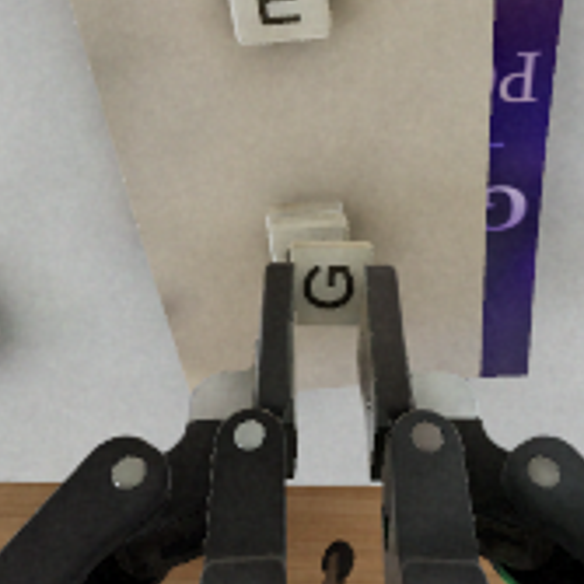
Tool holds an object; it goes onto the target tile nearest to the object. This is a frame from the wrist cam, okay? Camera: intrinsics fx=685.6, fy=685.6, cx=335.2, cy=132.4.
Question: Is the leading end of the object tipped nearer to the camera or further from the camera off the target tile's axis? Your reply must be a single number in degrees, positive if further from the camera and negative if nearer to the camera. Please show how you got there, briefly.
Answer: Leading end at (329, 280)
10 mm back along its center line: (331, 295)
If it were straight, that would be at (330, 312)
The difference has a component of 13.7 px nearer to the camera
At about 3.24 px/mm, that's 13.7 / 3.24 = 4.2 mm
Its tail end leans asin(4.2 / 10) = 25° that way, so its leading end points further from the camera
Answer: 25
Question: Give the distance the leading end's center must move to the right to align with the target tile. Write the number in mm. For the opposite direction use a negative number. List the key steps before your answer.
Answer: Leading end at (329, 280), target tile at (310, 258)
Gap along the axis ≈ 9.8 mm
Pushed straight on, it lands at (329, 251)
Its miss has a component of 18.9 px to the right
Scale that way ≈ 4.04 px/mm
Offset = 18.9 / 4.04 = 4.7 mm
Answer: -4.7
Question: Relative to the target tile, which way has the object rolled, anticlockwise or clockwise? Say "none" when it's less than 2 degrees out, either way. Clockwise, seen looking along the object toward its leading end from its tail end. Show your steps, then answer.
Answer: Across its leading end, its midline runs from (288, 279) to (370, 280)
Matched to the target tile, that would run from (289, 284) to (370, 275)
So it's rolled about 7° clockwise
Answer: clockwise
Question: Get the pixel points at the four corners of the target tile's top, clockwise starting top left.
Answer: (266, 231), (346, 225), (352, 283), (276, 289)
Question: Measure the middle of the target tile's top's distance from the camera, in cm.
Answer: 17.3 cm
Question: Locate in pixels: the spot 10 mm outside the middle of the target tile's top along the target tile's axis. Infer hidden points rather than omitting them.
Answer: (309, 287)
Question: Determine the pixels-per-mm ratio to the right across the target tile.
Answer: 4.0
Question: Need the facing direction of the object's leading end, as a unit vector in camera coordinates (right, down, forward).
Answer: [-0.05, -0.12, 0.99]
